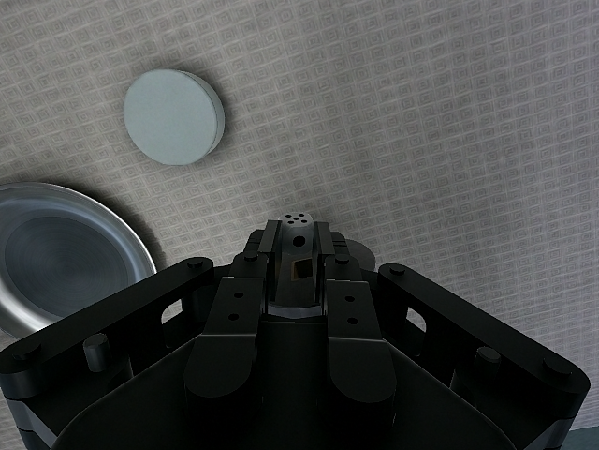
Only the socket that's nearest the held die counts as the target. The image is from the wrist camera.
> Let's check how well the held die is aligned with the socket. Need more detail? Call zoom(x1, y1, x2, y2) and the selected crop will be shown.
zoom(250, 190, 370, 310)
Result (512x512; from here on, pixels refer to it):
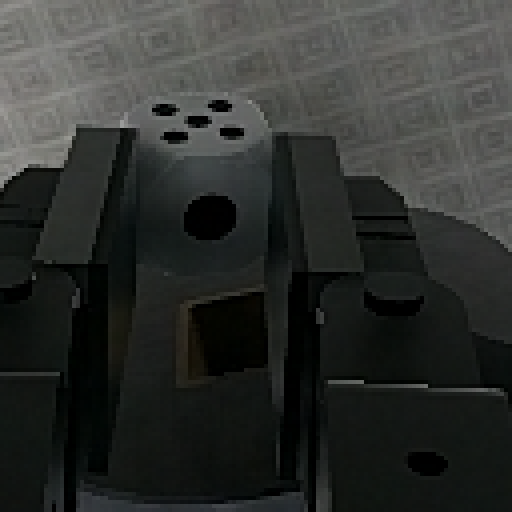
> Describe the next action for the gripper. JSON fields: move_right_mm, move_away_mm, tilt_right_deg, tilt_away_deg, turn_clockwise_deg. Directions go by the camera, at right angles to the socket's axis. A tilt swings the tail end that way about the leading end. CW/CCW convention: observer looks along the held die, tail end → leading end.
{"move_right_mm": 5.3, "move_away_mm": -2.8, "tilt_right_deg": -14, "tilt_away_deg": 8, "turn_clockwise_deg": 11}
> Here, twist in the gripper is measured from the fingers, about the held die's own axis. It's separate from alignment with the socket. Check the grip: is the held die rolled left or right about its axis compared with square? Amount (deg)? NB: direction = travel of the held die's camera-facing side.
Right, 13°
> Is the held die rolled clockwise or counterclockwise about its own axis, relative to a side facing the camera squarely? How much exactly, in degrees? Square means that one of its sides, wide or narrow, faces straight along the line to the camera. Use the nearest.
Counterclockwise, 12°
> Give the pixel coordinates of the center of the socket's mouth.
(262, 326)
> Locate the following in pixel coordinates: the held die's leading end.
(195, 241)
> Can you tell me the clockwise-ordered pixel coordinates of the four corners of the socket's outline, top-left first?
(188, 305), (331, 276), (344, 349), (186, 381)
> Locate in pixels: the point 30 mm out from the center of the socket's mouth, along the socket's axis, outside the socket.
(206, 102)
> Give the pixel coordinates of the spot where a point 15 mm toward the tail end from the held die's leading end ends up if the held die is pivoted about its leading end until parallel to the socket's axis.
(166, 128)
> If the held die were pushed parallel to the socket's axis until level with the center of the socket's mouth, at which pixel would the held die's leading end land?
(218, 326)
